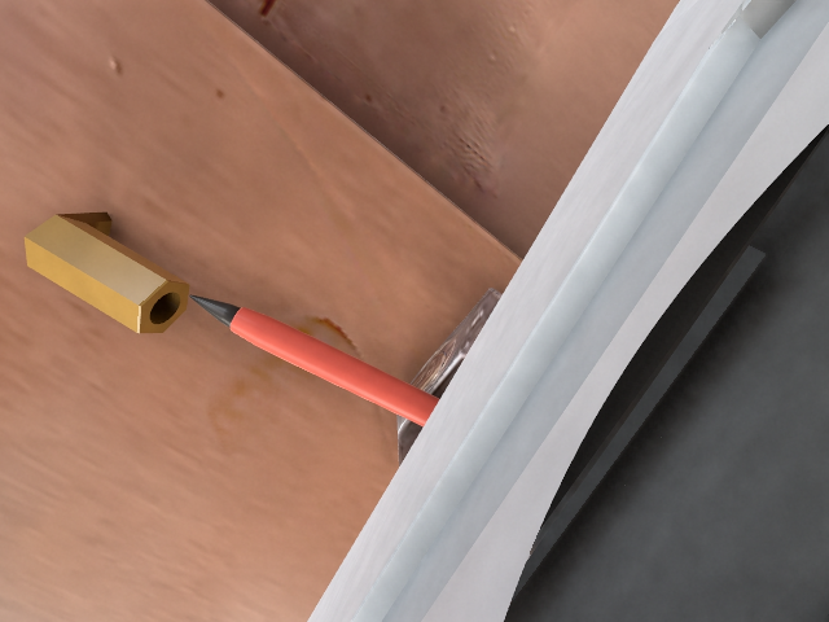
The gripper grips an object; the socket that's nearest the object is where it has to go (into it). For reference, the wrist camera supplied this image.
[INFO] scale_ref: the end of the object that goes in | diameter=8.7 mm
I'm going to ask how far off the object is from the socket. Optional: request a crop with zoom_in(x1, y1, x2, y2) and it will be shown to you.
zoom_in(130, 230, 340, 440)
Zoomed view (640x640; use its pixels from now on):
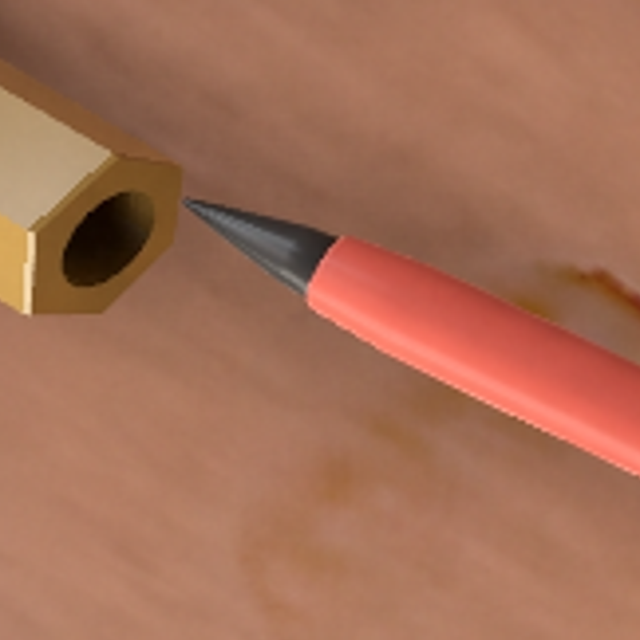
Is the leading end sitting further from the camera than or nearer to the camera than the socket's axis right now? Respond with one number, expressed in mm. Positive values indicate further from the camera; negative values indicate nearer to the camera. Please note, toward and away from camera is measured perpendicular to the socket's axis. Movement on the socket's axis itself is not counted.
+1
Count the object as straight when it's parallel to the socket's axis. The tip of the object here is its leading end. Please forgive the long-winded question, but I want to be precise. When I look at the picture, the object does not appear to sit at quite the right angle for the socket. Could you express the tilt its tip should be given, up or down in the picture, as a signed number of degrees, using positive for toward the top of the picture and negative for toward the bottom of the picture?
+5°
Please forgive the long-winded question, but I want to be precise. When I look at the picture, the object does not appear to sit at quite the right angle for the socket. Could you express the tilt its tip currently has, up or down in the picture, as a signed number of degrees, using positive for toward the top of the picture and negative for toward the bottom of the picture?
-5°
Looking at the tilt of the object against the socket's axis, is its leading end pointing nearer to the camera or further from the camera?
nearer
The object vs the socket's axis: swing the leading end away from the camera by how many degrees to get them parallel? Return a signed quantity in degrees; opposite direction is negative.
+11
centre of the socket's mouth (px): [110, 239]
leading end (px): [184, 200]
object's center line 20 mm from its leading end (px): [393, 301]
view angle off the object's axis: 70°
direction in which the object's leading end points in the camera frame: [-0.88, -0.45, -0.11]
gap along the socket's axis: 3 mm
